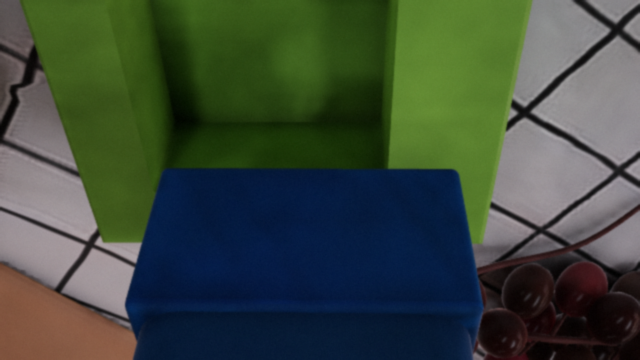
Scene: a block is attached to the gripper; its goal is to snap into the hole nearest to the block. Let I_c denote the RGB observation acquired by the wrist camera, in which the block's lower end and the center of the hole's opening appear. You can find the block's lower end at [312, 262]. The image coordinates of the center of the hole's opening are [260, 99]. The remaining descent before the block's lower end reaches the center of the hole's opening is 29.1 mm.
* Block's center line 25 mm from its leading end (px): [309, 350]
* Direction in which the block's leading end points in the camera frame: [0.02, -0.68, 0.73]
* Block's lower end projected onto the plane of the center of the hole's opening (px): [315, 181]

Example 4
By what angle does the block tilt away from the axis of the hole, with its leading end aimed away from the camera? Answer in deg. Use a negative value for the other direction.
0

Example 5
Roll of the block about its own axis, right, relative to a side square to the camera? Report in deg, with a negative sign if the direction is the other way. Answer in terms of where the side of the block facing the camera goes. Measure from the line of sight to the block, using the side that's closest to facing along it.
-3

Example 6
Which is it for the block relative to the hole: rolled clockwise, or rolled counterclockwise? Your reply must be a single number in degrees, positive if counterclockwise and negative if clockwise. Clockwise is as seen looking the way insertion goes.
0

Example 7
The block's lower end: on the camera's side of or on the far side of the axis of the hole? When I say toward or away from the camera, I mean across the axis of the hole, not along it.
Far side

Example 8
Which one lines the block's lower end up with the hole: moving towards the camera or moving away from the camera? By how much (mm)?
Towards, 26.1 mm

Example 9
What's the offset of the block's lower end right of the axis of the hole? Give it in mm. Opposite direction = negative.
16.2
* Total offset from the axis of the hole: 30.7 mm
